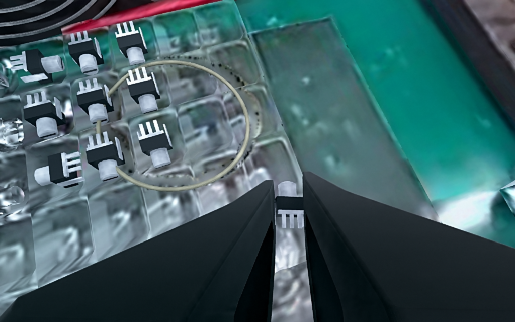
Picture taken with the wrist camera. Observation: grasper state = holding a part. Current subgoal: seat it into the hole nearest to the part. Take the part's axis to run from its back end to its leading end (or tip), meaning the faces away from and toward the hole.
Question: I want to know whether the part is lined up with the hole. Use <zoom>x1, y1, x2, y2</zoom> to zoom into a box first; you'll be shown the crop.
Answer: <zoom>180, 122, 380, 322</zoom>
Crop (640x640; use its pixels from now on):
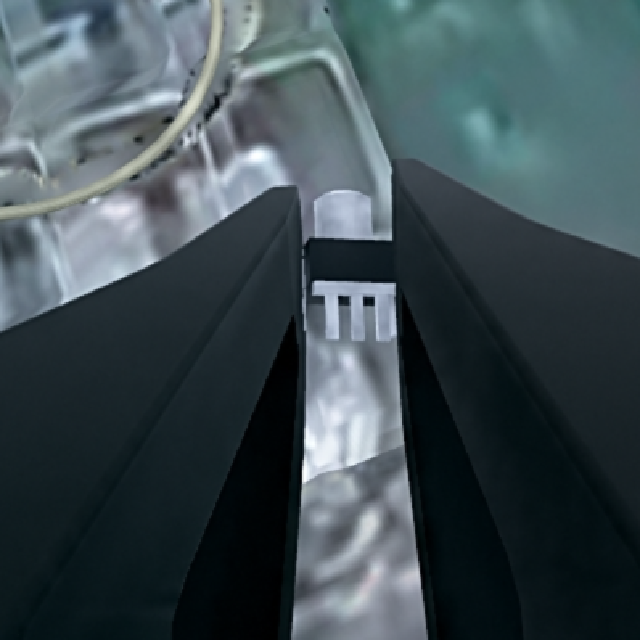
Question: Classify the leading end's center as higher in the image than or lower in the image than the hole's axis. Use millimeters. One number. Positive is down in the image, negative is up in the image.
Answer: -5.0
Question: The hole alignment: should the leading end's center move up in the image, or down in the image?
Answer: down
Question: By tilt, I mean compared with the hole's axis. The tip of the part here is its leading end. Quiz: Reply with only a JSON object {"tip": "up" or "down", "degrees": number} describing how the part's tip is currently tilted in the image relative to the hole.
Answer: {"tip": "down", "degrees": 5}
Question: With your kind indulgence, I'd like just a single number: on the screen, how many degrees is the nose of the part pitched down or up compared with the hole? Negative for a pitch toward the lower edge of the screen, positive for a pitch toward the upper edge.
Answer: -5°
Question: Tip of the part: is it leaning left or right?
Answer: Left.
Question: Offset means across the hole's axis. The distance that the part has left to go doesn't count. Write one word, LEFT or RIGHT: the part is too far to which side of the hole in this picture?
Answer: LEFT
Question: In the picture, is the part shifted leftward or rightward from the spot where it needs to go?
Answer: It's shifted leftward.
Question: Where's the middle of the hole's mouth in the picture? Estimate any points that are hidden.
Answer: (362, 331)
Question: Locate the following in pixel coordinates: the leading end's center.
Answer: (336, 284)
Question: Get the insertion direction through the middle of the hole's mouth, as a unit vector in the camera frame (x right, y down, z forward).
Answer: [-0.05, 0.34, 0.94]
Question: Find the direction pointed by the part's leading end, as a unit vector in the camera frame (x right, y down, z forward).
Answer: [-0.13, 0.41, 0.90]
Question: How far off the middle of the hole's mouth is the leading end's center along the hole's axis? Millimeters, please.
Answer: Can't tell exactly from nearly end-on: about 0 to 3 mm. A side view would settle it.
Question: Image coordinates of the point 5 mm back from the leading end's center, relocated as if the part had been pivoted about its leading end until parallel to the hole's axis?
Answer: (342, 276)
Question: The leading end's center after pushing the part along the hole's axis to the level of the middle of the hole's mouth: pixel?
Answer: (334, 287)
